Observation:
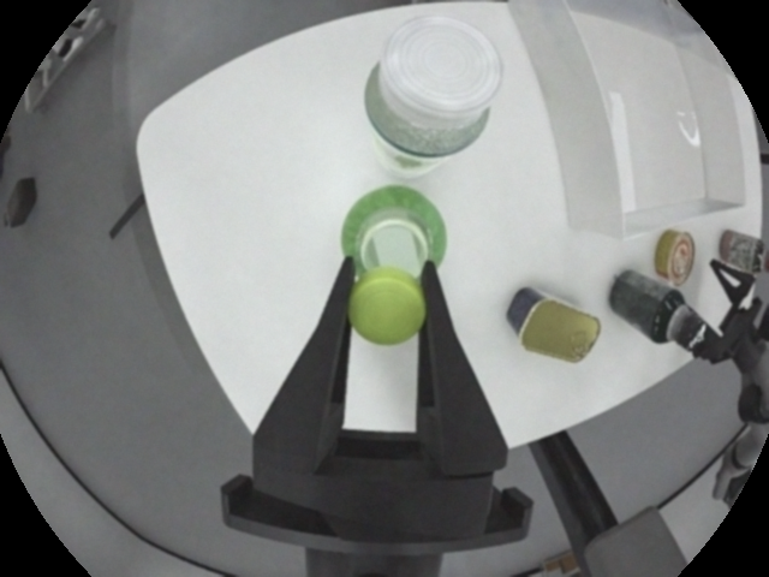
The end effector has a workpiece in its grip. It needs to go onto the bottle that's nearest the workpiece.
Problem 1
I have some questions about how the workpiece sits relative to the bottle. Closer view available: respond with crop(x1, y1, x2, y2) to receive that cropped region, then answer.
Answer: crop(260, 210, 470, 420)
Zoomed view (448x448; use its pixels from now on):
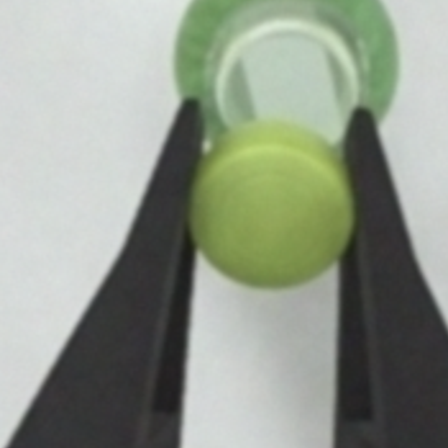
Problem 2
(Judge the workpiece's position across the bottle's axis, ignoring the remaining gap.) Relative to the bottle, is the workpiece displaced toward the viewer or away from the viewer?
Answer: Away from the viewer
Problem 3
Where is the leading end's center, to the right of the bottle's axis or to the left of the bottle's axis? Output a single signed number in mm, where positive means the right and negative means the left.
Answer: -3.4
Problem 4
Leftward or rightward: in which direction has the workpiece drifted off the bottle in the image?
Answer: Leftward
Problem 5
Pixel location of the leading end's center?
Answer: (271, 194)
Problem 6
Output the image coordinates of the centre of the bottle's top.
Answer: (287, 102)
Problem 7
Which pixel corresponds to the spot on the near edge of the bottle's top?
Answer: (285, 35)
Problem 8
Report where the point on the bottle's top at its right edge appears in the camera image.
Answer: (353, 100)
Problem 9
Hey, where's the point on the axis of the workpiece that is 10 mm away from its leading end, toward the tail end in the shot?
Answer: (270, 216)
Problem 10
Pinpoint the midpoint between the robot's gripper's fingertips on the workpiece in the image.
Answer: (276, 112)
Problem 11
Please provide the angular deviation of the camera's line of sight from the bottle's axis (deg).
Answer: 13°
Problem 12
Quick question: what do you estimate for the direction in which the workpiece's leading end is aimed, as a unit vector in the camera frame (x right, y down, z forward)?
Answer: [0.03, -0.34, 0.94]
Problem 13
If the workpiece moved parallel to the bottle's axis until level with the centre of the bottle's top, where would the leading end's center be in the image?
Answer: (272, 181)
